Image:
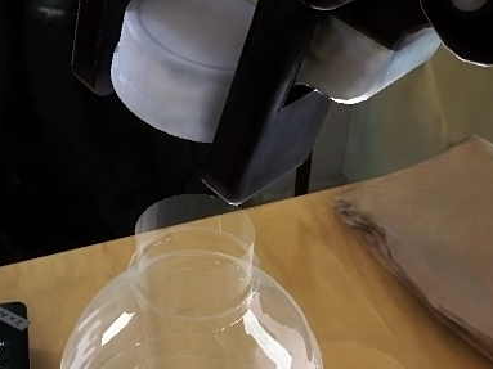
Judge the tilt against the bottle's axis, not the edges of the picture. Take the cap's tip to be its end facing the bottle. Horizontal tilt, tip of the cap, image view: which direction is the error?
Left
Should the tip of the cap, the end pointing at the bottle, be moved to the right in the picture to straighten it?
Yes
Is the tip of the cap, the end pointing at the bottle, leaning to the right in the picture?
No
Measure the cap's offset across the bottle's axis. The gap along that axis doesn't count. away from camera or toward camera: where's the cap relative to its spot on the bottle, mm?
toward camera, 3 mm
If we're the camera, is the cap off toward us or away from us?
toward us
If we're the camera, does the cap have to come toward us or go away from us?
away from us
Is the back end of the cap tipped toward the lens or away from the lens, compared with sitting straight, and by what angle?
Toward the lens, 5.7°
